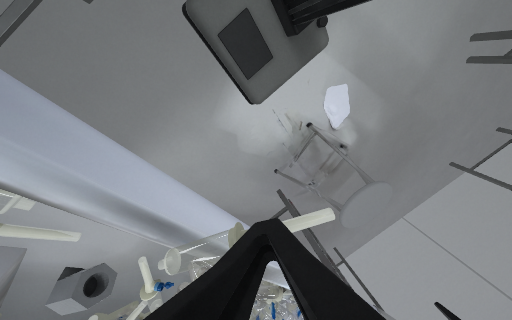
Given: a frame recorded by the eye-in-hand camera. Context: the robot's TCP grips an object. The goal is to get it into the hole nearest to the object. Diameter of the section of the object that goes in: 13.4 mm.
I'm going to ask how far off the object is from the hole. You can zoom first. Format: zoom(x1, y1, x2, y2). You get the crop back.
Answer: zoom(0, 80, 240, 320)
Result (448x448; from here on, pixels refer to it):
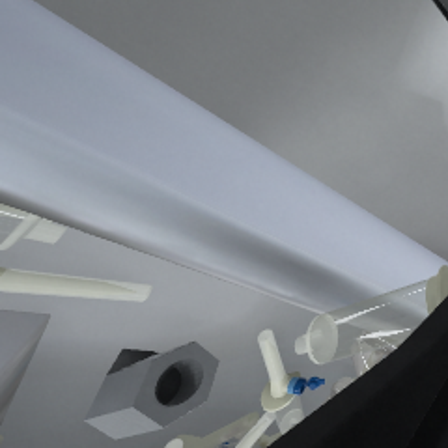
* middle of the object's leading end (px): (300, 345)
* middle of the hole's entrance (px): (180, 381)
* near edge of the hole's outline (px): (155, 389)
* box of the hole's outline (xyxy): [155, 358, 203, 406]
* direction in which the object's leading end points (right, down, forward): [-0.94, 0.32, 0.08]
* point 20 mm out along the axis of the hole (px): (212, 372)
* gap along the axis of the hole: 75.4 mm
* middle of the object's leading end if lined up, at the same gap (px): (318, 340)
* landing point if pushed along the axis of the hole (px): (159, 387)
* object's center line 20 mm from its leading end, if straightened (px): (350, 330)
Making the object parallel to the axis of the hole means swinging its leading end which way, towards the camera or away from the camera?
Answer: away
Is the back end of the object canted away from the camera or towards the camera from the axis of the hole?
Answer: away
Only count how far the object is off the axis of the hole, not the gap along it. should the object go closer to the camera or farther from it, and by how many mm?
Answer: farther from the camera, 6.4 mm
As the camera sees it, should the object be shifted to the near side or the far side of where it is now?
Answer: the far side
